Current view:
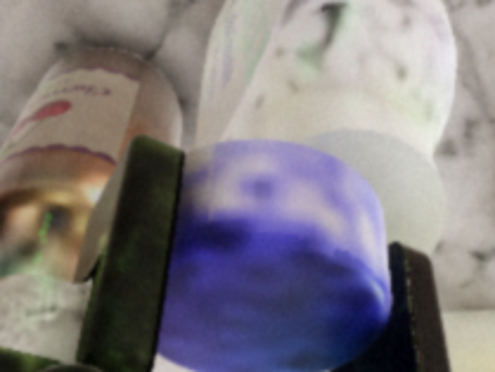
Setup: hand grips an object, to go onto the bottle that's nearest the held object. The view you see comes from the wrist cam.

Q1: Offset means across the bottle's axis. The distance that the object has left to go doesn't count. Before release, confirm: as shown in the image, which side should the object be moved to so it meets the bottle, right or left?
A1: Right
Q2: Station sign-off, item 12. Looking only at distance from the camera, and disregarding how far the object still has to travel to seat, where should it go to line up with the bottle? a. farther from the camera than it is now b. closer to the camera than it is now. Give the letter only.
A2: a
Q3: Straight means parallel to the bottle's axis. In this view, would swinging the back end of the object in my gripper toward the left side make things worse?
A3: Yes
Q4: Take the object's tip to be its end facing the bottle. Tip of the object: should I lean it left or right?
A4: Left.
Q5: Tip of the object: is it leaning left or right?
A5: Right.
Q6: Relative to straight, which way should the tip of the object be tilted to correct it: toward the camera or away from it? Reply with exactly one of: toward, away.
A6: away
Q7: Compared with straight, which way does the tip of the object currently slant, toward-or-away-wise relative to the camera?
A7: Toward the camera
